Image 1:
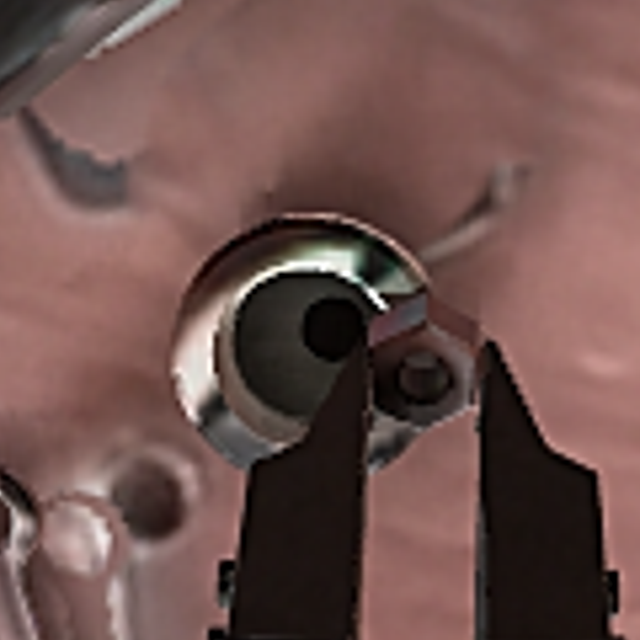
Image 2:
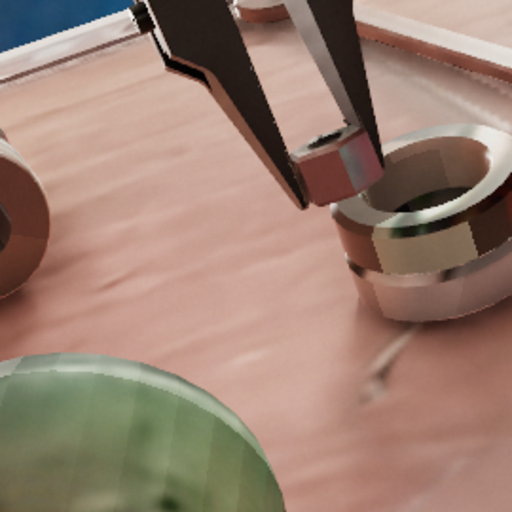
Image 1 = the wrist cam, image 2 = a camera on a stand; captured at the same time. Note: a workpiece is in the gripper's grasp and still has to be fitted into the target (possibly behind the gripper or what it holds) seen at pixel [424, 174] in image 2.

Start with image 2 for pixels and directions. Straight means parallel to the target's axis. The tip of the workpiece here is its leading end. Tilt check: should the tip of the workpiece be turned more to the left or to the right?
left
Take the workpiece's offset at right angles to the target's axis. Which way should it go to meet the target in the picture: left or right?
Right
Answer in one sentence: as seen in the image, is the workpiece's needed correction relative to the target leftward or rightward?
Its needed correction is rightward.
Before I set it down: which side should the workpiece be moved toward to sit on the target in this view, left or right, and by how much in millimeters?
Right, 14.7 millimeters
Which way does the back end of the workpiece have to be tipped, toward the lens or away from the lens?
Toward the lens
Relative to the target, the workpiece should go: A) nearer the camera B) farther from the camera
B
